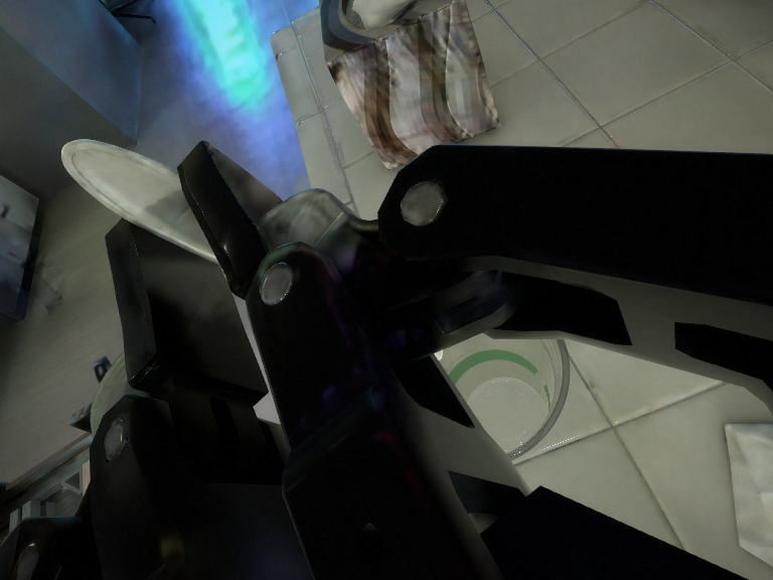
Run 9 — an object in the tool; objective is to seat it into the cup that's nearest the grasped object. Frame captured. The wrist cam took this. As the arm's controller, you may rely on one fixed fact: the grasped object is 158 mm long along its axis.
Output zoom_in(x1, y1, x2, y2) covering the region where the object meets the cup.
zoom_in(330, 110, 720, 500)
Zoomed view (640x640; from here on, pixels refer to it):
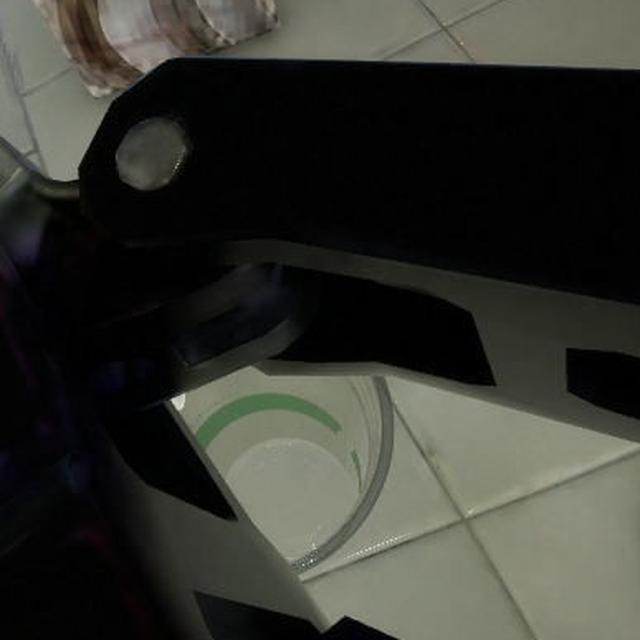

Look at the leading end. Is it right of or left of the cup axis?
left

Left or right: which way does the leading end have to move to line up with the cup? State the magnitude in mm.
right, 4.5 mm

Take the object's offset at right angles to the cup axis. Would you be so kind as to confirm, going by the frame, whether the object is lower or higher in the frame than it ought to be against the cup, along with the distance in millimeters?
Lower, 7.9 mm

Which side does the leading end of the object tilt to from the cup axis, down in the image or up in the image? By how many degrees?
Can't tell exactly from this view: probably between 11° up and 17° down. A closer look or another angle would help.

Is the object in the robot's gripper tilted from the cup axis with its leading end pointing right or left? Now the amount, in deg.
Unclear from this view: probably between 2° left and 26° right. I'd look again from closer, or from another side.

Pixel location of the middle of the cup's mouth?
(223, 421)

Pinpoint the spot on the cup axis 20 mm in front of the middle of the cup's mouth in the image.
(206, 398)

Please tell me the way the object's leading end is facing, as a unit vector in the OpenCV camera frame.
[0.44, 0.33, 0.84]

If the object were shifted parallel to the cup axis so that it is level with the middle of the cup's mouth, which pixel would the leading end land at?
(211, 448)
